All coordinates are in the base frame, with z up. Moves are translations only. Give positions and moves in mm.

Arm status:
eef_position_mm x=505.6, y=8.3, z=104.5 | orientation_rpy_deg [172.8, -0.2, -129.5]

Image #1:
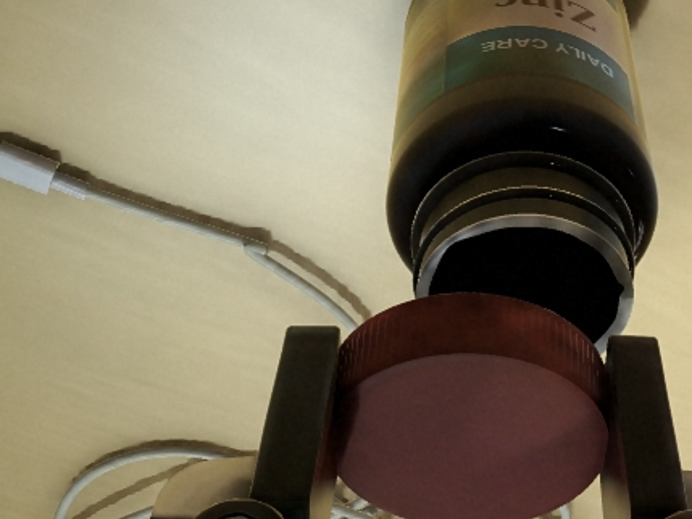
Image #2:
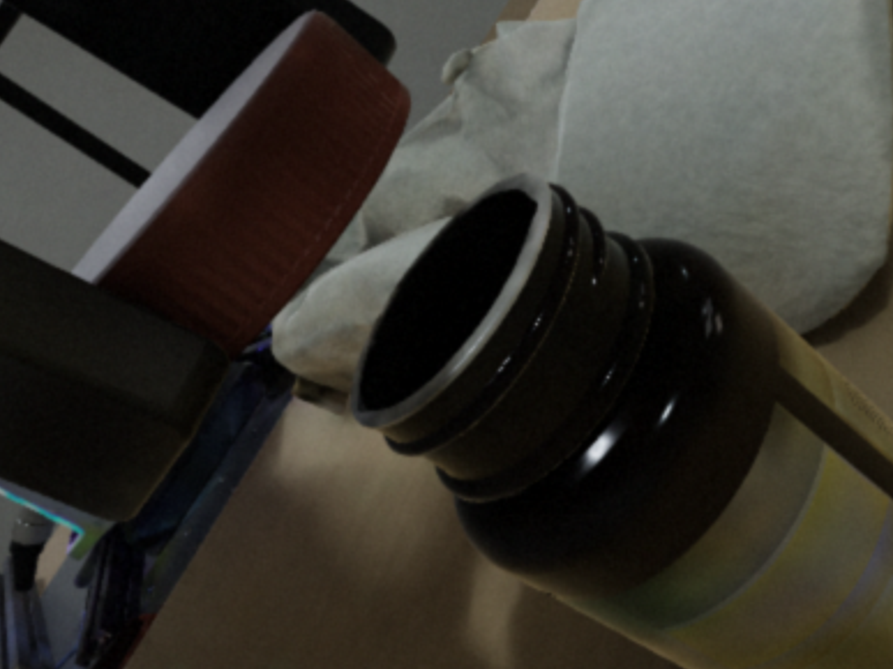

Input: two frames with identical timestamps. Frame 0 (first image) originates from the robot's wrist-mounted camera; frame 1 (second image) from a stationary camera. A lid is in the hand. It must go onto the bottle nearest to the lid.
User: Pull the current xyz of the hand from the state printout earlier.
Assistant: x=505.6, y=8.3, z=104.5
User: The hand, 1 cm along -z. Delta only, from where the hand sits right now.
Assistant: x=0.0, y=0.0, z=-10.0
